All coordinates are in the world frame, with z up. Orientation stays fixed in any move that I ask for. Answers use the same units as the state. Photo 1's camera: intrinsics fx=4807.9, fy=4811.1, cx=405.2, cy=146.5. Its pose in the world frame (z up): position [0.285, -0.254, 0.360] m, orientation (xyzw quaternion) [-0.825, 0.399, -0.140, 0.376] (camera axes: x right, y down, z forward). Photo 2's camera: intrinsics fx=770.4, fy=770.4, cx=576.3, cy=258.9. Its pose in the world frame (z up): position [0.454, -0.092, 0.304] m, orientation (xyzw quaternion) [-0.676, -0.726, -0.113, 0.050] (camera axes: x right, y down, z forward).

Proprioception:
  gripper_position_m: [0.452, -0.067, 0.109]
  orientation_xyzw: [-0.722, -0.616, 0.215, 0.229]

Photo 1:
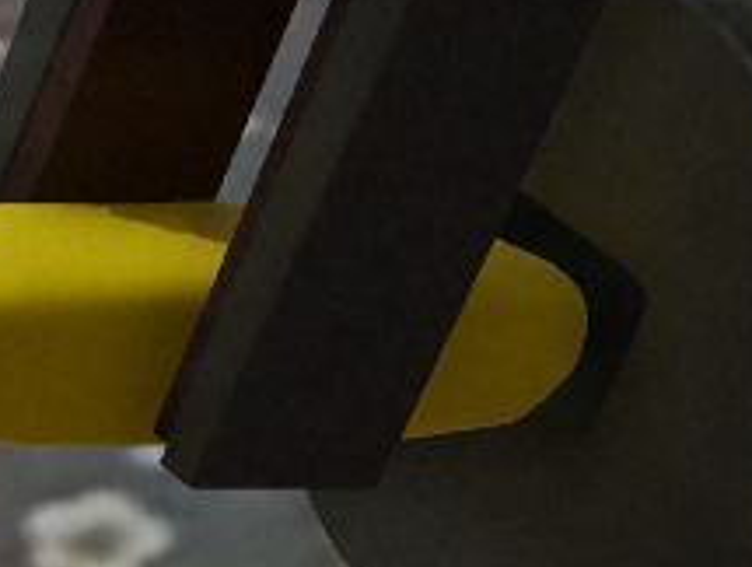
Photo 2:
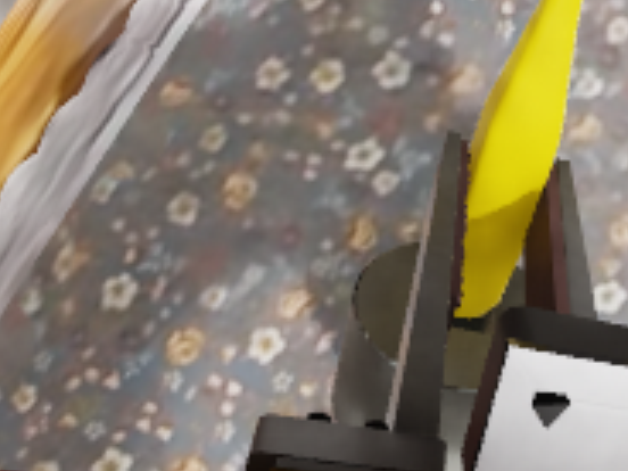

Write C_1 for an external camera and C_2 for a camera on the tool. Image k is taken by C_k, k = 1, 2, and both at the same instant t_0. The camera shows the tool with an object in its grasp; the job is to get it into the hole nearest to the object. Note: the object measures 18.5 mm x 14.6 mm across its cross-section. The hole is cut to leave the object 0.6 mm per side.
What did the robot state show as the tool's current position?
[0.452, -0.067, 0.109]
